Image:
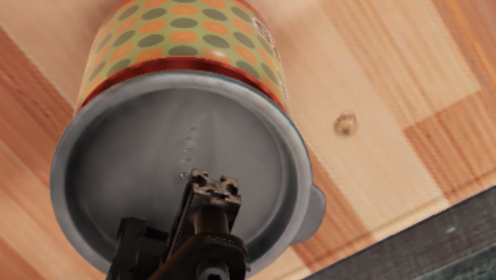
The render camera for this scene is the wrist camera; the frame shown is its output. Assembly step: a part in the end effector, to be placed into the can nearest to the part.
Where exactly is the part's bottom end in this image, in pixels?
(181, 178)

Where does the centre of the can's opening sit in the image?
(182, 160)

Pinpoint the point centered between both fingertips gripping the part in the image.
(151, 265)

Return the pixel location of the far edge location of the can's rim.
(179, 246)

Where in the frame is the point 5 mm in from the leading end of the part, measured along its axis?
(181, 189)

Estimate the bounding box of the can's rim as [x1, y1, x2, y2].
[71, 61, 294, 245]

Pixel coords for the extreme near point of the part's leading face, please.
(184, 80)

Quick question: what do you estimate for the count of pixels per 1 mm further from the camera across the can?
3.0

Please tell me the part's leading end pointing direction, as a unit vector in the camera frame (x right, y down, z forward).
[-0.01, -0.47, 0.88]

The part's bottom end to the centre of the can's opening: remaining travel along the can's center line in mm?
13 mm

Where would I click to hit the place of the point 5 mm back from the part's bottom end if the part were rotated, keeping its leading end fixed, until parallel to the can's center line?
(180, 190)

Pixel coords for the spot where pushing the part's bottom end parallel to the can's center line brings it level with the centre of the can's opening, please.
(182, 151)

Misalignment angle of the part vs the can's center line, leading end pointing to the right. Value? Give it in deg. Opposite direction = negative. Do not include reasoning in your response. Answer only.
-1.4

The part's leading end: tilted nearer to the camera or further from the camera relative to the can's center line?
further

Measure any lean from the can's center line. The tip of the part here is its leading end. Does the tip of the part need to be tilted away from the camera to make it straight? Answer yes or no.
no

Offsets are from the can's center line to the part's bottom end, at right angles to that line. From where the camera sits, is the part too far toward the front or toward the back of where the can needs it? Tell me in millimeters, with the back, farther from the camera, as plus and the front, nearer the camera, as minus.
-3 mm

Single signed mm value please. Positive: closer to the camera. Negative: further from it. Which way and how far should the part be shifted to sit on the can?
-3
